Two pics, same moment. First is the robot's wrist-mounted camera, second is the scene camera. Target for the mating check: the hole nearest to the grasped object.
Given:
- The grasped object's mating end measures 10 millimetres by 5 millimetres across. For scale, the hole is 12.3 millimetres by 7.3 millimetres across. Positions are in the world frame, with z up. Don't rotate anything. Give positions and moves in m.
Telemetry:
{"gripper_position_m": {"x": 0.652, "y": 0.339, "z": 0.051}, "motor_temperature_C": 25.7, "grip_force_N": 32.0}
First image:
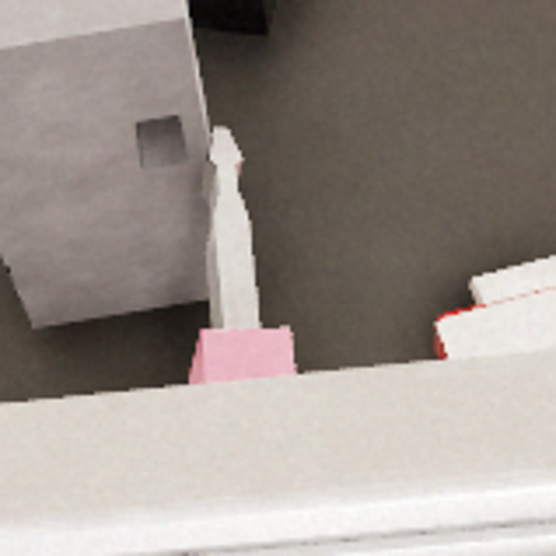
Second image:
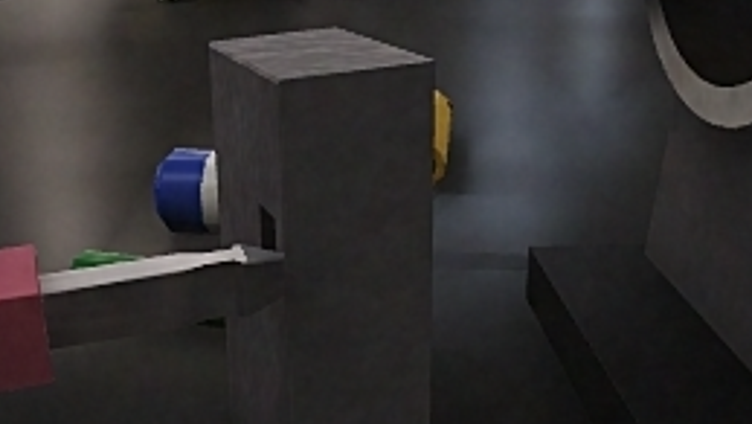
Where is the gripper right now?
{"x": 0.652, "y": 0.339, "z": 0.051}

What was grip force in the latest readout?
32.0 N
